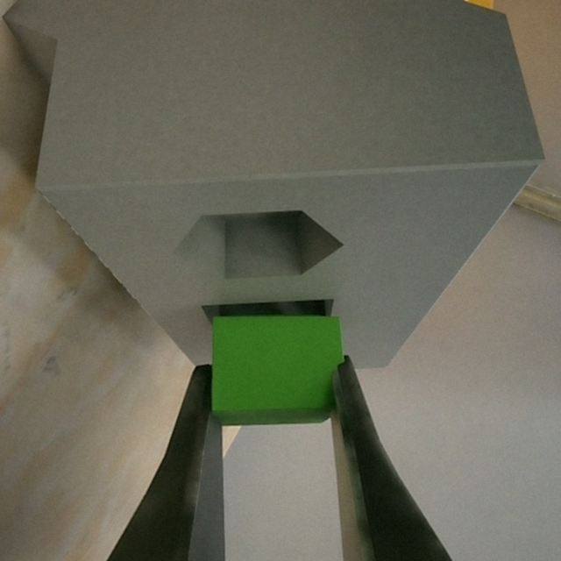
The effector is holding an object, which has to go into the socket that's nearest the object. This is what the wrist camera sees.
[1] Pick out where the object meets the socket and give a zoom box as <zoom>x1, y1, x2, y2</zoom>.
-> <zoom>120, 240, 420, 540</zoom>
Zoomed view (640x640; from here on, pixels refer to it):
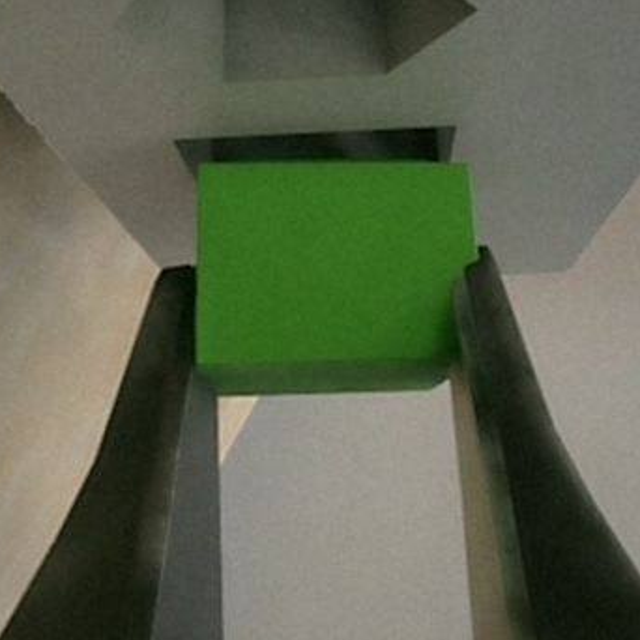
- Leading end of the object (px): x=321, y=189
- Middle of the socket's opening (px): x=321, y=173
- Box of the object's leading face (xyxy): [217, 156, 442, 217]
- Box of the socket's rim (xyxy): [171, 125, 457, 213]
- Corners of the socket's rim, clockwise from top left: x=171, y=139, x=457, y=125, x=442, y=202, x=212, y=213
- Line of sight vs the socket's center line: 73 degrees
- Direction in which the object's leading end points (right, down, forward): [-0.04, -0.93, 0.38]
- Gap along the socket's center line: 2.6 mm
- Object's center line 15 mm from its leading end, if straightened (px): x=325, y=306
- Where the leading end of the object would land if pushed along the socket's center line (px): x=320, y=170
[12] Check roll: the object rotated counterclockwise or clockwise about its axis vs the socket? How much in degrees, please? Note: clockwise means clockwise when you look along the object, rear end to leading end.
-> 9 degrees clockwise
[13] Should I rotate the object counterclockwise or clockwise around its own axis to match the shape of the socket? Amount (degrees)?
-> 9 degrees counterclockwise
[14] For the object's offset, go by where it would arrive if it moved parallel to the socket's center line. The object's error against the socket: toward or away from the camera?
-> Toward
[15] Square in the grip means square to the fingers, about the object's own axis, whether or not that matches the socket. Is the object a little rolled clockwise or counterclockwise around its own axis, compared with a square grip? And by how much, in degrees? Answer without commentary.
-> 9 degrees clockwise
